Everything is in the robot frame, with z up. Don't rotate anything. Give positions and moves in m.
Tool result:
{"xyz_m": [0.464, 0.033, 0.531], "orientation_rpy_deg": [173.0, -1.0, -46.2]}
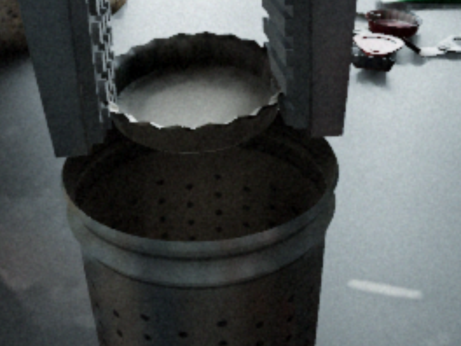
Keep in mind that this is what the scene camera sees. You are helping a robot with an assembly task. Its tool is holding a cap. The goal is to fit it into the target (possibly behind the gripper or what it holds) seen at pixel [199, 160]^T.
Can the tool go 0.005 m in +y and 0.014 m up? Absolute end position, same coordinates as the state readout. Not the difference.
[0.464, 0.038, 0.545]
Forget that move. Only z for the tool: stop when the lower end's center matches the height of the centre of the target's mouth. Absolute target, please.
[0.464, 0.033, 0.530]
